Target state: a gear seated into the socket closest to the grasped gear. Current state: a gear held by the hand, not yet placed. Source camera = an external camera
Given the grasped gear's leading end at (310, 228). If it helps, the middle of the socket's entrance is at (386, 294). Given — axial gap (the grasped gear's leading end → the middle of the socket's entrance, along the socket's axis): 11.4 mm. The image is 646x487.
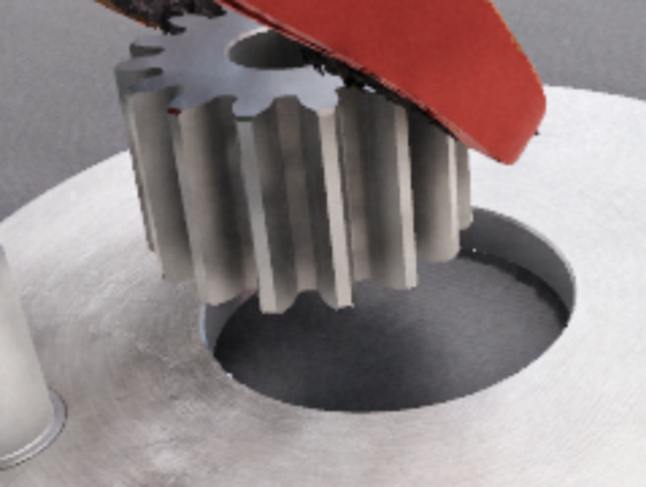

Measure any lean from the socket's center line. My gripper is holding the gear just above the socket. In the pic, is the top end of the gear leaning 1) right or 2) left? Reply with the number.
1
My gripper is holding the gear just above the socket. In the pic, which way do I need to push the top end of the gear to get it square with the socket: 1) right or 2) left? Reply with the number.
2
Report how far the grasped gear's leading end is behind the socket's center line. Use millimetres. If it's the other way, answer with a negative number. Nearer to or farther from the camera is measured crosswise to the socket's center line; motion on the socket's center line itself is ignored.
0.8
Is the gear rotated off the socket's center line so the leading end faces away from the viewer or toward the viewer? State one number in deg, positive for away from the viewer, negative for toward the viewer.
-1
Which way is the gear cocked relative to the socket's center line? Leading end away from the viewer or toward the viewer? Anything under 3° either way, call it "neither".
neither
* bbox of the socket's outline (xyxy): [202, 202, 573, 410]
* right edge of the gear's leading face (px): (470, 211)
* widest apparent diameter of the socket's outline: 372 px
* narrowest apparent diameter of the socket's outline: 205 px
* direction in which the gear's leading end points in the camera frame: [0.08, 0.85, 0.52]
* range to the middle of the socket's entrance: 17.3 cm
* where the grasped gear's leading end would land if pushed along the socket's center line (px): (320, 299)
